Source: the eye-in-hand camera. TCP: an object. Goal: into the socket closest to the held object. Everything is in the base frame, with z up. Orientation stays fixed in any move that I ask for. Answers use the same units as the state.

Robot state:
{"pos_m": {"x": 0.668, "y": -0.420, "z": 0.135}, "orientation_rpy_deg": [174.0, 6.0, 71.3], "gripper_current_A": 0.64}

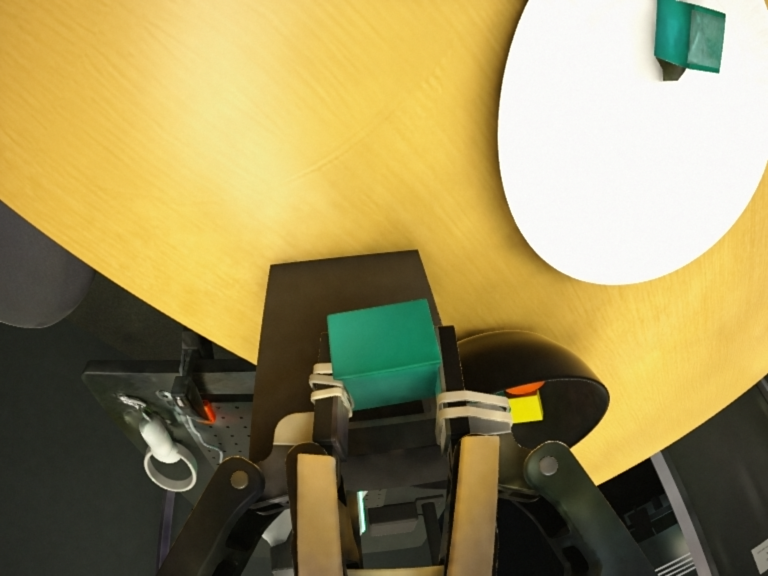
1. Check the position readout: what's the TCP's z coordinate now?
0.135 m
